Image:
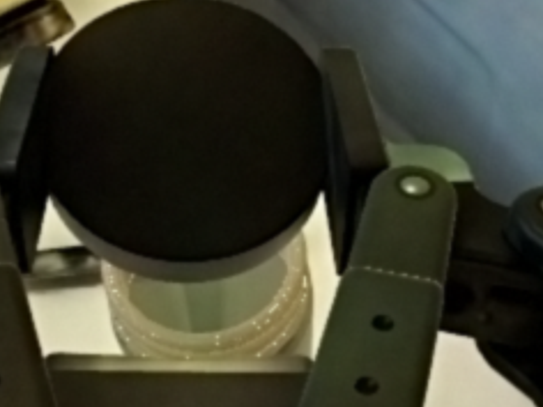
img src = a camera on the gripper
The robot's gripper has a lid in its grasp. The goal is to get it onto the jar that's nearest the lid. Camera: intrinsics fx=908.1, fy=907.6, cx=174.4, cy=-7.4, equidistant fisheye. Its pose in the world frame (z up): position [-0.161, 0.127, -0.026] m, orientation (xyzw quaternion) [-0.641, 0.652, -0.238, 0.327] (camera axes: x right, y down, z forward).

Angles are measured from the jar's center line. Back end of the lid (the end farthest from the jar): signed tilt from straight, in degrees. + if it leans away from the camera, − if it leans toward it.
-14°
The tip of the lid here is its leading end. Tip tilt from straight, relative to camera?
14° away from the camera.
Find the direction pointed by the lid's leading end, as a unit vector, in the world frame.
[0.21, 0.13, -0.97]
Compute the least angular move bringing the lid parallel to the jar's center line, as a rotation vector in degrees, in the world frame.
[-8, 12, 0]
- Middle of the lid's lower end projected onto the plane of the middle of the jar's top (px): [203, 254]
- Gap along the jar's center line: 37.0 mm
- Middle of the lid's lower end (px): [183, 149]
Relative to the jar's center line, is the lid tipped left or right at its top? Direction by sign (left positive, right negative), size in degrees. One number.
-5
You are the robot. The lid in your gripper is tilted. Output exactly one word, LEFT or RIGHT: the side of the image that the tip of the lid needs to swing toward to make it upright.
RIGHT
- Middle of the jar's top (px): [202, 253]
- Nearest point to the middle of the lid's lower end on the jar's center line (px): [182, 149]
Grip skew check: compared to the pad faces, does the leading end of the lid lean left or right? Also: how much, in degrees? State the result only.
Left, 1°
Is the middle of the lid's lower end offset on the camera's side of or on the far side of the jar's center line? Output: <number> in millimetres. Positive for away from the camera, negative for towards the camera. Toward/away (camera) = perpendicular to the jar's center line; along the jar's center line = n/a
0.0
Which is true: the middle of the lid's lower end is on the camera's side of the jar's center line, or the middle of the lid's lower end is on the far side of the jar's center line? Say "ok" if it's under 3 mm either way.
ok
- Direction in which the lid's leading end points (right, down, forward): [0.00, 0.57, 0.82]
